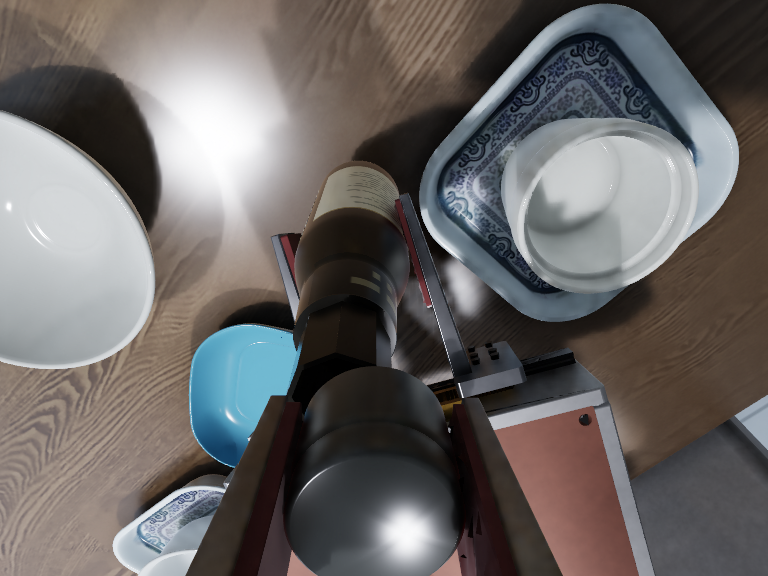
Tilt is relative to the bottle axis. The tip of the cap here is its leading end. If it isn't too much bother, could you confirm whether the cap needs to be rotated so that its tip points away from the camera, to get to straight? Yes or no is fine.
No

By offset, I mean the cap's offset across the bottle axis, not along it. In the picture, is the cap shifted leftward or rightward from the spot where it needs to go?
It's shifted rightward.

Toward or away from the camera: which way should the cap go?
Away from the camera
